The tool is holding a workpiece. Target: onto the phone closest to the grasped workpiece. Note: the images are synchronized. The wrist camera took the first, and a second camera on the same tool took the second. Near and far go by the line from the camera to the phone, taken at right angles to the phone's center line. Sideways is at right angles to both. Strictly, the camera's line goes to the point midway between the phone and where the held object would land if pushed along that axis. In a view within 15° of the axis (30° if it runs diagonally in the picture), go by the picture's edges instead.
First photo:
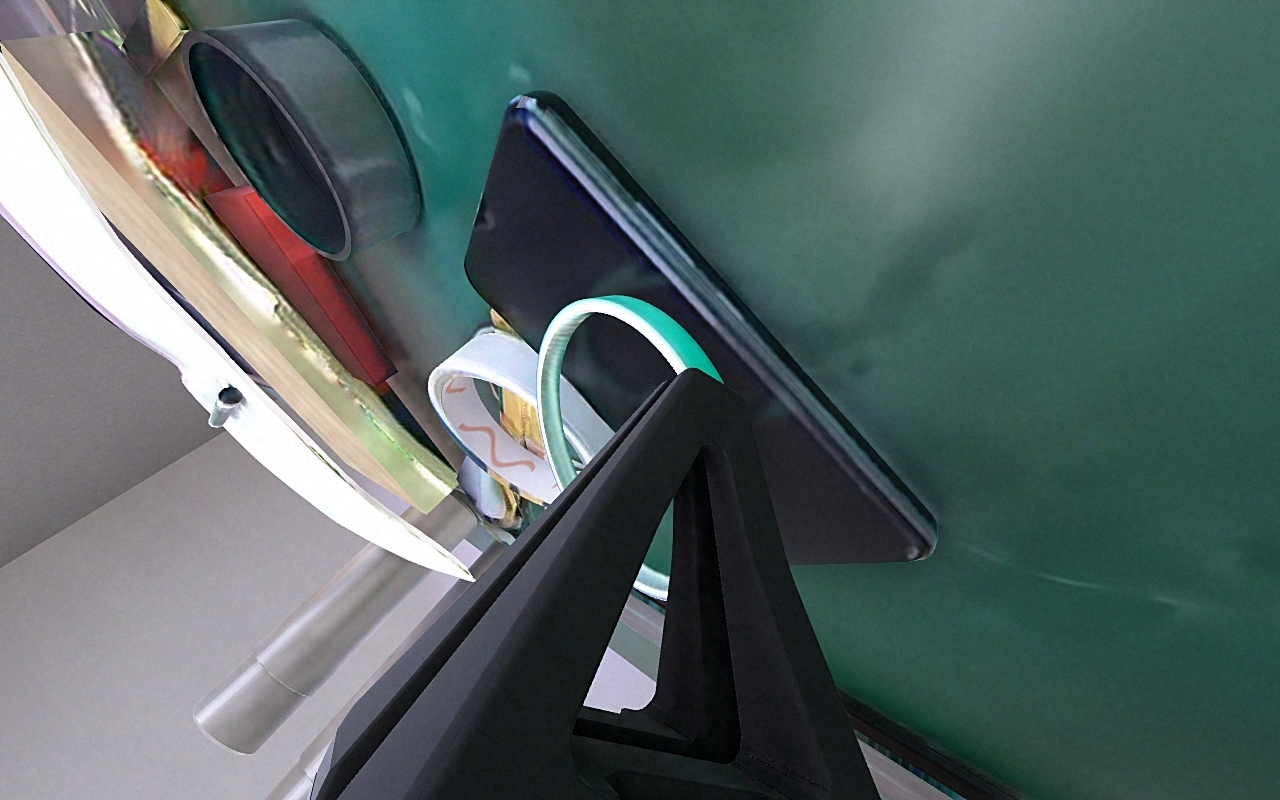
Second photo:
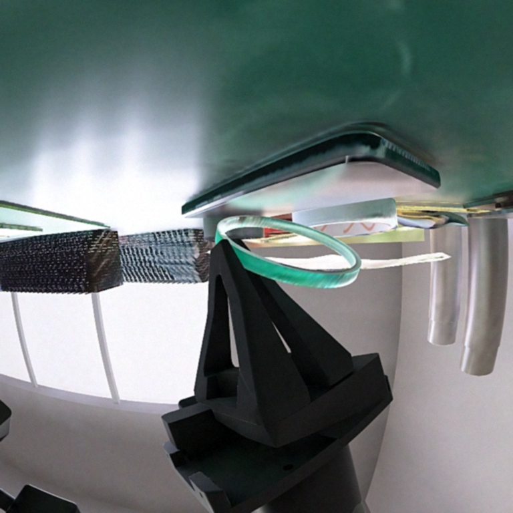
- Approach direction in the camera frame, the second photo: [-0.05, -1.00, -0.05]
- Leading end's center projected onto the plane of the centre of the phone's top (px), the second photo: [289, 203]
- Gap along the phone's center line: 20.1 mm
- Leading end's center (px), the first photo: [630, 446]
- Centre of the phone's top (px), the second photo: [286, 203]
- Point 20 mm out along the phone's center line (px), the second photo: [288, 238]
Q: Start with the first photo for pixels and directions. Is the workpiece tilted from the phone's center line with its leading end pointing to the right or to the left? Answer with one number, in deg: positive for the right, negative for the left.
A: 23.8
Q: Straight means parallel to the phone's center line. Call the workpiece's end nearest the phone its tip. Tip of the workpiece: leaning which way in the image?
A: Right
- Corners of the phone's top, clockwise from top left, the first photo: [509, 77], [949, 563], [748, 569], [457, 275]
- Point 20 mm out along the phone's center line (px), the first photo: [628, 441]
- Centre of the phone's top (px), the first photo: [664, 397]
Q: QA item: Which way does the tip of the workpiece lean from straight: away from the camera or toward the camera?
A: The tip leans 7.0° away from the camera.
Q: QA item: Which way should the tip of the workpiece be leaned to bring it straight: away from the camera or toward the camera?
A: The tip should be leaned 7.0° toward the camera.
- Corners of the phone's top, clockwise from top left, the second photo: [179, 218], [366, 155], [445, 191], [262, 218]
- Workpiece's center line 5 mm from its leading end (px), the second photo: [288, 247]
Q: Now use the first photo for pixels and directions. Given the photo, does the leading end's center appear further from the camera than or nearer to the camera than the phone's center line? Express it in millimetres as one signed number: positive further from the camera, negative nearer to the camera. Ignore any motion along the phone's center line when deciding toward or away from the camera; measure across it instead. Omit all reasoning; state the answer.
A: 1.0
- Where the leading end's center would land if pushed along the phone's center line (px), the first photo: [666, 401]
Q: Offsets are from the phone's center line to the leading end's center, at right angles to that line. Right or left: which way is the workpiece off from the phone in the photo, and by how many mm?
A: Right, 1.3 mm
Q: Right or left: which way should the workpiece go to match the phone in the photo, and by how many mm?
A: Left, 1.3 mm
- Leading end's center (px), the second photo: [291, 238]
